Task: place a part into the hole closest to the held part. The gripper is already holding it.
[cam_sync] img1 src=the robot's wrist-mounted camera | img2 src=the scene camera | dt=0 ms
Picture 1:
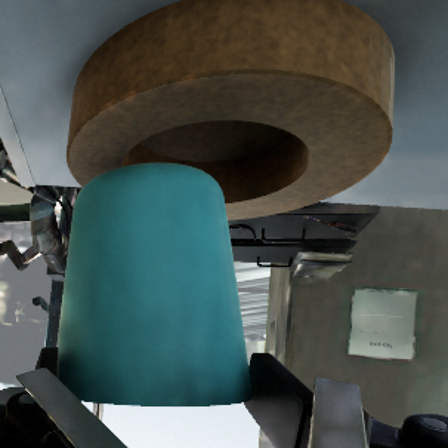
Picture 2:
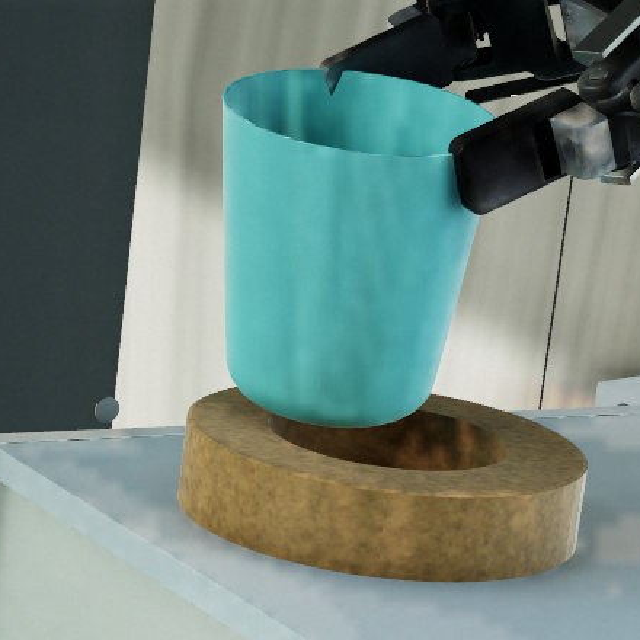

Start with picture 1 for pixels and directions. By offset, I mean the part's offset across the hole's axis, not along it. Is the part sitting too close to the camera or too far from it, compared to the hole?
Too far
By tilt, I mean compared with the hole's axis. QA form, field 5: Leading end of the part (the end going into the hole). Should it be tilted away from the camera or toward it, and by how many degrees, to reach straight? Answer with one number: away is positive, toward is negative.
5°
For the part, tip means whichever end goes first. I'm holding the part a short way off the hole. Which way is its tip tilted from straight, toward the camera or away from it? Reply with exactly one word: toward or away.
toward
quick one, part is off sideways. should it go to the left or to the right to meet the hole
to the right
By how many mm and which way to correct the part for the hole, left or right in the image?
24 mm right
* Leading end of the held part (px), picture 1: (145, 183)
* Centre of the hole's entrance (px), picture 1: (209, 170)
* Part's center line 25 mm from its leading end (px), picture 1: (146, 244)
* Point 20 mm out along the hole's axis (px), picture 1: (205, 220)
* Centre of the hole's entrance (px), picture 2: (388, 435)
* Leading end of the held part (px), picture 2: (326, 398)
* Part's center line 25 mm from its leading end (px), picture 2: (337, 315)
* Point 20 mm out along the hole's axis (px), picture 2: (397, 365)
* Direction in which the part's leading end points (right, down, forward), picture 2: [-0.13, 0.90, 0.40]
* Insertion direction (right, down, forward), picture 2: [-0.13, 0.95, 0.29]
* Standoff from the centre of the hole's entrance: 0.004 m
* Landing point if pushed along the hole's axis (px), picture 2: (325, 412)
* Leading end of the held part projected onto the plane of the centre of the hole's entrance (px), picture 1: (146, 174)
